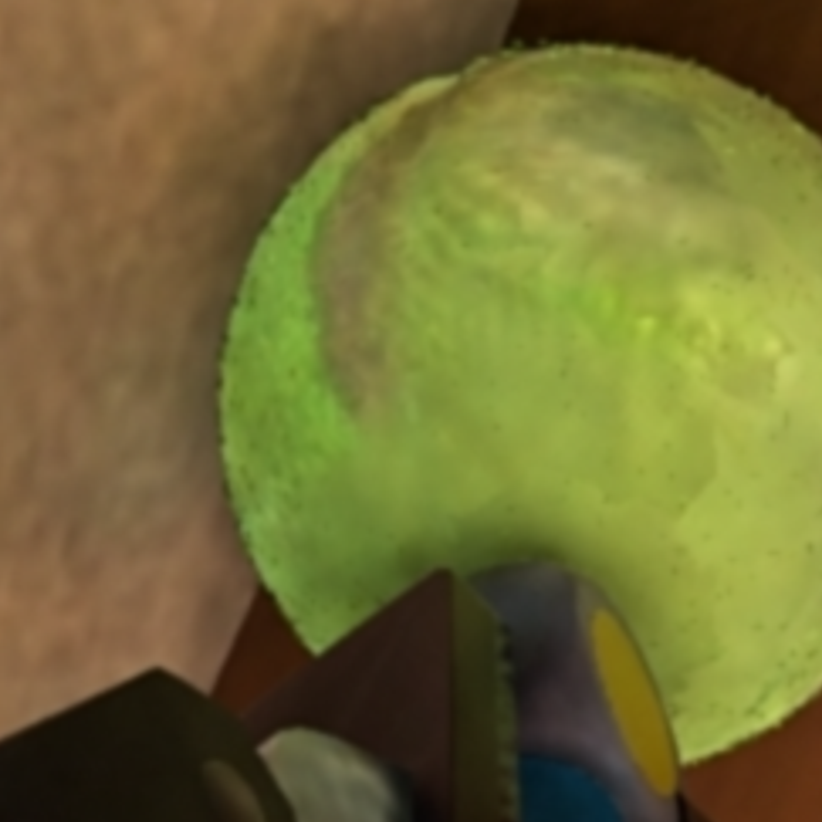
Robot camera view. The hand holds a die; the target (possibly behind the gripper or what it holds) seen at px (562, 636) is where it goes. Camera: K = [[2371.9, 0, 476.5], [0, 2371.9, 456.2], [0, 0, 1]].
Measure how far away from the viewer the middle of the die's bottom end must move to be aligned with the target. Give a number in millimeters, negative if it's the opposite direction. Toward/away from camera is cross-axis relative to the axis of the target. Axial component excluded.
-2.1
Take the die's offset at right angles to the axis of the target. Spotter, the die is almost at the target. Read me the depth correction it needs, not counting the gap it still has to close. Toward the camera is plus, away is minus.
+2.1 mm
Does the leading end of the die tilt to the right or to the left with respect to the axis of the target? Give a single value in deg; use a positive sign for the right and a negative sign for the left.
-1
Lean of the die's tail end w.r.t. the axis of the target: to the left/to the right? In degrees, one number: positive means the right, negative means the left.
1
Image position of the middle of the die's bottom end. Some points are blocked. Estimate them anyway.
(522, 663)
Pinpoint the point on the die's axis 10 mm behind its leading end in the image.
(517, 746)
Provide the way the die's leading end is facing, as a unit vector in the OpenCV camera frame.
[0.05, -0.54, 0.84]
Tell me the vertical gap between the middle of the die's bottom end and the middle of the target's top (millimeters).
1.1
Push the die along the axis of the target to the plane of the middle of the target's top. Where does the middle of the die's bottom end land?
(523, 655)
